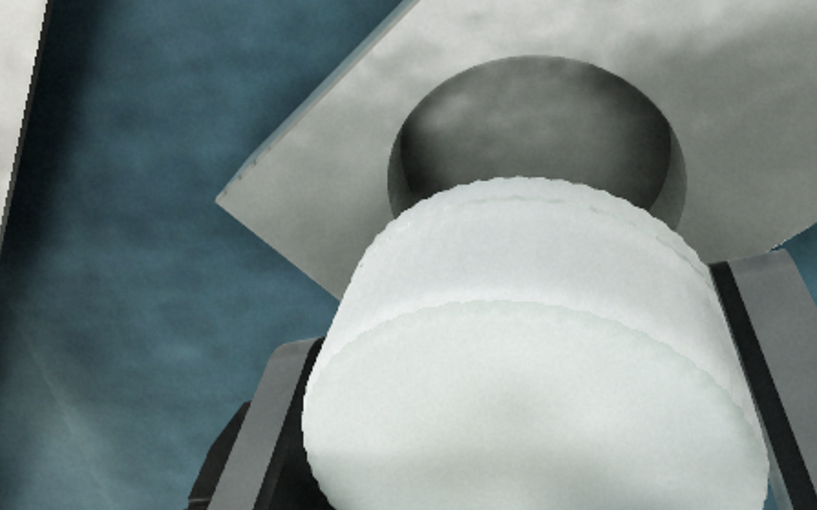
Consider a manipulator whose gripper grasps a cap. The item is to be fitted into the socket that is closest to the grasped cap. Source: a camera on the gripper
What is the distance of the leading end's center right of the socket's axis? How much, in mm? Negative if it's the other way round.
-0.4
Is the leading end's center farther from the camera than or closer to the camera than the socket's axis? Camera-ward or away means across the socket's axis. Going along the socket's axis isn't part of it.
Farther
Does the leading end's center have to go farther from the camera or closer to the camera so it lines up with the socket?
Closer
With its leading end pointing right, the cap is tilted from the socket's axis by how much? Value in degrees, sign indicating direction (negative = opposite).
+3.0
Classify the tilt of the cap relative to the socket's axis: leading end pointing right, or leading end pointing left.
Right
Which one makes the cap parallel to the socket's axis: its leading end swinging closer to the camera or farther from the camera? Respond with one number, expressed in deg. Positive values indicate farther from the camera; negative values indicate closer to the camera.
-0.6
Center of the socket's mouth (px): (532, 194)
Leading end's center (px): (530, 333)
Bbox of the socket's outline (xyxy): [388, 55, 685, 307]
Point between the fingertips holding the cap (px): (534, 396)
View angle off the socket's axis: 32.7 degrees
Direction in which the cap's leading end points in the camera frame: [0.16, -0.44, 0.88]
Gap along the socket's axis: 23.3 mm
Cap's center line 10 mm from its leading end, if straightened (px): (530, 409)
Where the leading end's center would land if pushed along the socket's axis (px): (529, 213)
